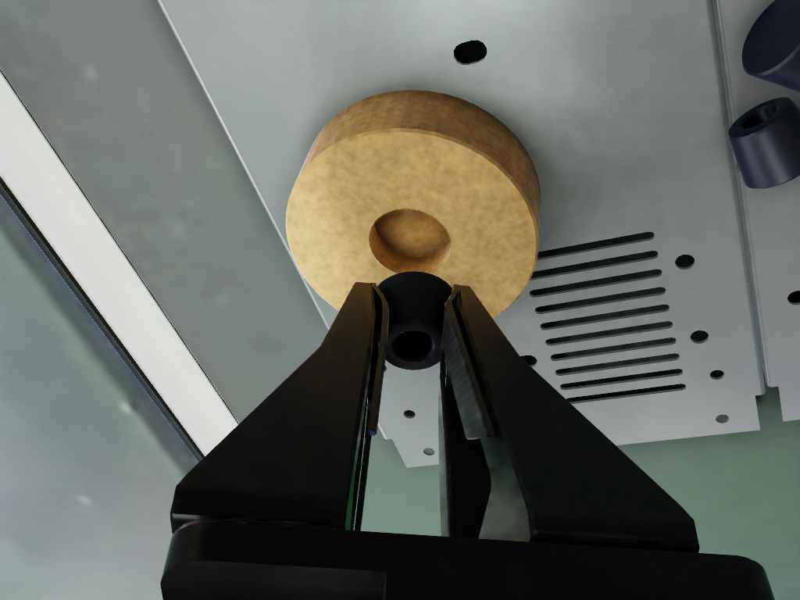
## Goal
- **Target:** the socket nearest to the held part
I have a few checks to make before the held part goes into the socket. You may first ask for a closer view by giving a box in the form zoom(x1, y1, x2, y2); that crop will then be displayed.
zoom(270, 110, 550, 390)
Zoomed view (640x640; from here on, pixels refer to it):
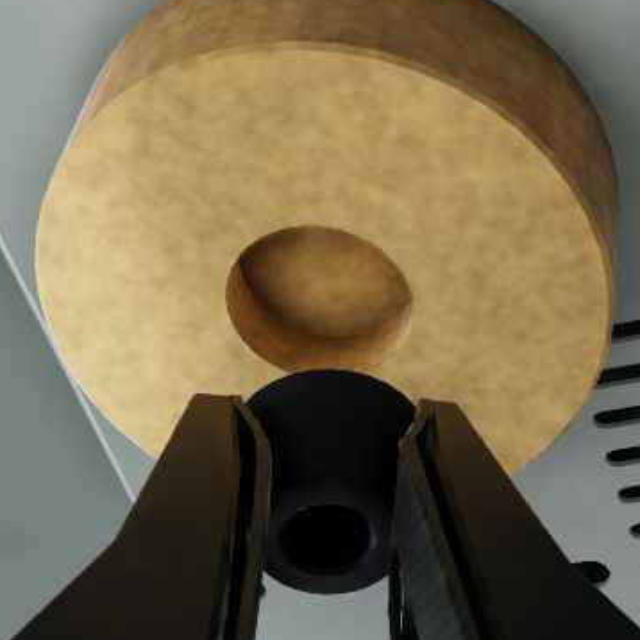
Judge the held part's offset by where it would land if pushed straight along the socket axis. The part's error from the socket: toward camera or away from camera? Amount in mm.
Toward camera, 5.7 mm.
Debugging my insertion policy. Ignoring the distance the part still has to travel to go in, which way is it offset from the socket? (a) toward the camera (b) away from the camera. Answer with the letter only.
a
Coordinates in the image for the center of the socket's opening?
(318, 304)
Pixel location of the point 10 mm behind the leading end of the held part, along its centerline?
(327, 519)
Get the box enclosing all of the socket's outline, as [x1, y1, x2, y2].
[225, 225, 413, 379]
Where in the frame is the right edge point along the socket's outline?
(411, 325)
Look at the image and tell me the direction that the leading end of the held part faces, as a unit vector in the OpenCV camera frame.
[0.03, -0.65, 0.76]
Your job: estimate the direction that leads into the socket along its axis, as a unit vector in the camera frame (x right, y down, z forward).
[0.15, -0.64, 0.76]
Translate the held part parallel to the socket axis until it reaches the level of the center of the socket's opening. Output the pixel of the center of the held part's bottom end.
(366, 269)
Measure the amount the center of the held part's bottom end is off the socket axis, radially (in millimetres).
6.9 mm
